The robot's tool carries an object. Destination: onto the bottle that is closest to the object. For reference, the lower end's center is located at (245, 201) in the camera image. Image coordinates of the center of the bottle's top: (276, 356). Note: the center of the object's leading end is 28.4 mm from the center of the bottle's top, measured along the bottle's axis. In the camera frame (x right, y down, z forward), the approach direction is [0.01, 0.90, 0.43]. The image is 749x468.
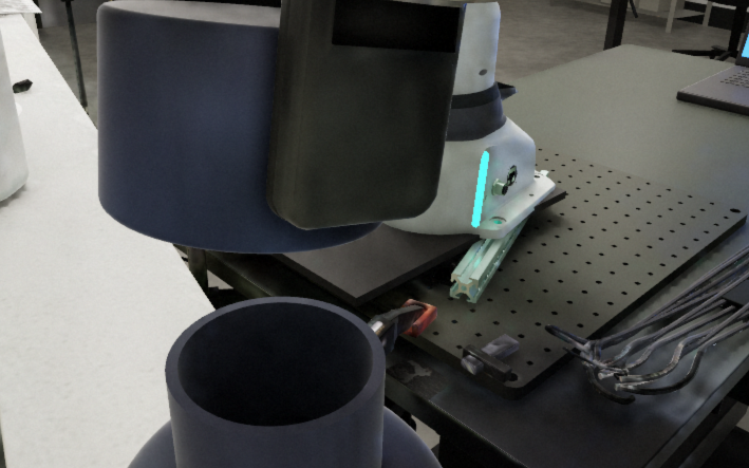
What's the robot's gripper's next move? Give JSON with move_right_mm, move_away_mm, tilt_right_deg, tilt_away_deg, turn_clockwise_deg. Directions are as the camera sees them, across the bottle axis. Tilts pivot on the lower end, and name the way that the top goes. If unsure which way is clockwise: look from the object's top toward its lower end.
{"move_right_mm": 3.5, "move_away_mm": -0.8, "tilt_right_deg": -6, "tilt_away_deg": -7, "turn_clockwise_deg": 0}
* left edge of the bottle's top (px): (164, 364)
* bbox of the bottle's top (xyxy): [164, 296, 386, 436]
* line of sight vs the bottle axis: 52°
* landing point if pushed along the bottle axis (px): (254, 354)
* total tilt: 9°
